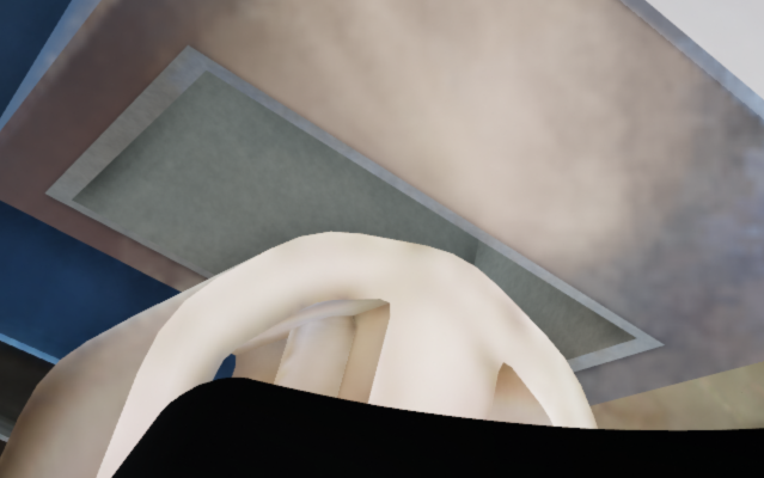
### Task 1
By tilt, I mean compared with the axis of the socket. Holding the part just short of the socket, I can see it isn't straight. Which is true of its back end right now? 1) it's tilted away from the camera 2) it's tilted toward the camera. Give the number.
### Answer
1

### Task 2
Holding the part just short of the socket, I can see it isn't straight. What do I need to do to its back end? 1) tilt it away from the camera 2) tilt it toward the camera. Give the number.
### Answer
2

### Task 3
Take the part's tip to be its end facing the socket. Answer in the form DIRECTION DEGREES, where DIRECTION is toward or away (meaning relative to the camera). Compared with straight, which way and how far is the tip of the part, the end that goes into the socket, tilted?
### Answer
toward 4.7

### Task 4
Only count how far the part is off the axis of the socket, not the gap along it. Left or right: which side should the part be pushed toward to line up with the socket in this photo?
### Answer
left
